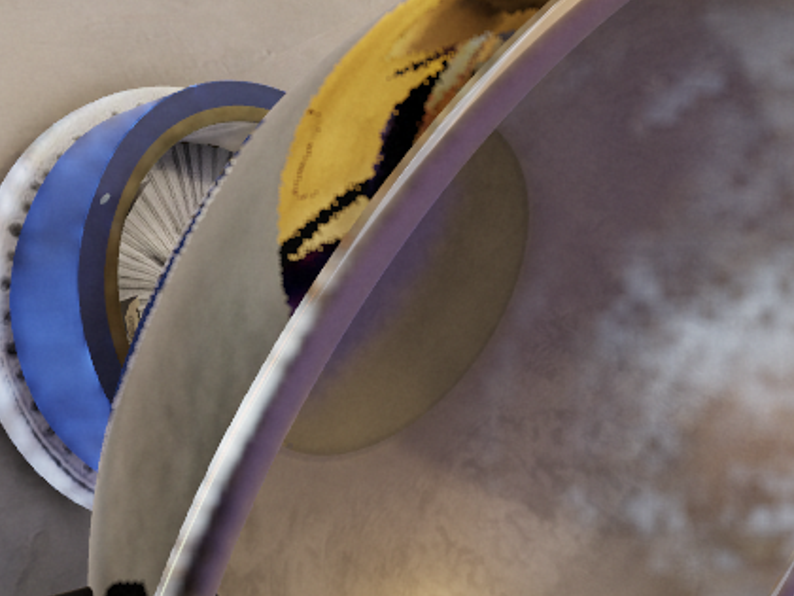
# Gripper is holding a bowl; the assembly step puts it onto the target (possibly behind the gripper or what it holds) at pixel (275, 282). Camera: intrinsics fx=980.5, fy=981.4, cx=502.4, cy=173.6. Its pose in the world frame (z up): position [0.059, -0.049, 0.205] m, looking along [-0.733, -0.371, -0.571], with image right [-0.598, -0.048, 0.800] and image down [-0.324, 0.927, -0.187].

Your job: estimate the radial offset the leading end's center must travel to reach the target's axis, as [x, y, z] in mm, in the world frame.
[8.3, -2.5, 0.0]
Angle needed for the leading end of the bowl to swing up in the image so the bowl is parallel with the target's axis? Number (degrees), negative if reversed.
-31
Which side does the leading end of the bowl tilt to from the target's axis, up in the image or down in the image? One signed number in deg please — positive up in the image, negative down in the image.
31
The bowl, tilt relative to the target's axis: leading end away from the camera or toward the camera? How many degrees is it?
away, 7 deg
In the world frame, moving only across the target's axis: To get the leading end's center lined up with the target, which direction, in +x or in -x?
+x
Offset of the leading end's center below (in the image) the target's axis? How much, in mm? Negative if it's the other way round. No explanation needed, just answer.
5.3
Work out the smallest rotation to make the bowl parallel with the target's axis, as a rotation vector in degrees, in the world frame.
[32, 5, 0]
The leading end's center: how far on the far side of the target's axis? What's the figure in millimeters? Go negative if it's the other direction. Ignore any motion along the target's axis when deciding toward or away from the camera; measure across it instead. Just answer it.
6.8
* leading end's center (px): [397, 285]
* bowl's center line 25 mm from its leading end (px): [478, 339]
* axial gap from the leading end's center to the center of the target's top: 29.8 mm
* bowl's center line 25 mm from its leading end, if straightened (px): [490, 270]
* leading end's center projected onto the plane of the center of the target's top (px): [301, 301]
